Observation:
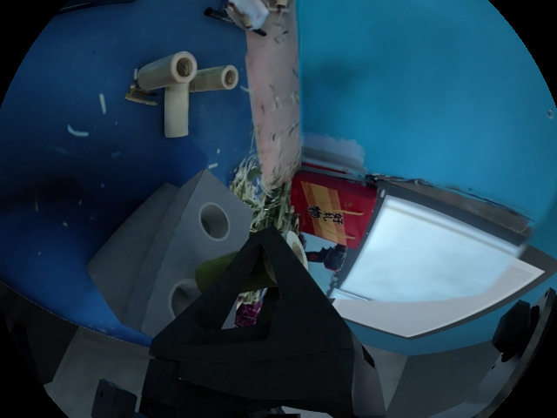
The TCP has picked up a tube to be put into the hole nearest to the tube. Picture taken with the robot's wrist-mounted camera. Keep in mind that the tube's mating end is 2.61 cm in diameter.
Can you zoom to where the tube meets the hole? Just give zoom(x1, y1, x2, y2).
zoom(110, 180, 310, 380)
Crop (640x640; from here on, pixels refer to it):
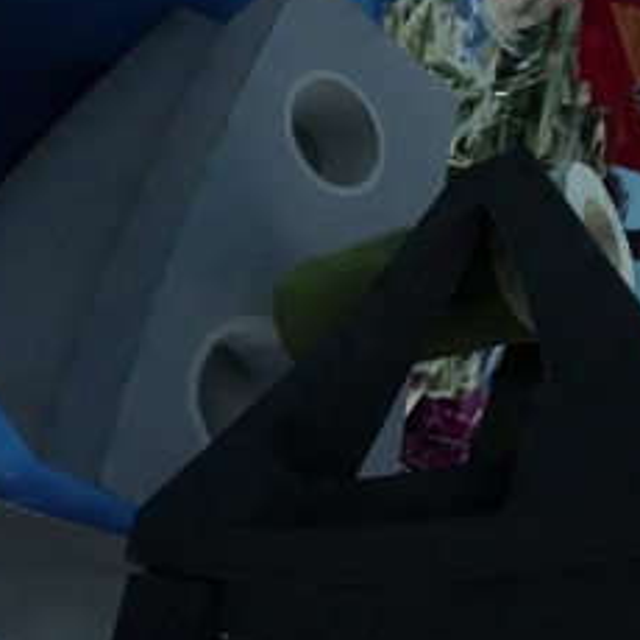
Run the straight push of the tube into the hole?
No. Tilt the tube's rear end 2° down in the image and 8° towards the camera, pivoting on its leading end. Shift the tube 15.2 mm down in the image and 8.3 mm towards the camera. Then slide it straight in.
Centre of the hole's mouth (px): [261, 398]
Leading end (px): [319, 319]
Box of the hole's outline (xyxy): [197, 327, 318, 470]
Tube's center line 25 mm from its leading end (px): [412, 295]
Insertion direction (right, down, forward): [-0.81, 0.36, 0.46]
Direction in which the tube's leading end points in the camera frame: [-0.87, 0.36, 0.32]
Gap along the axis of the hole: 15.0 mm
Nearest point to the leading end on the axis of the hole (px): [300, 396]
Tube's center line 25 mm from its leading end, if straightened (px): [400, 301]
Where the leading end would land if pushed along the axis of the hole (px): [280, 327]
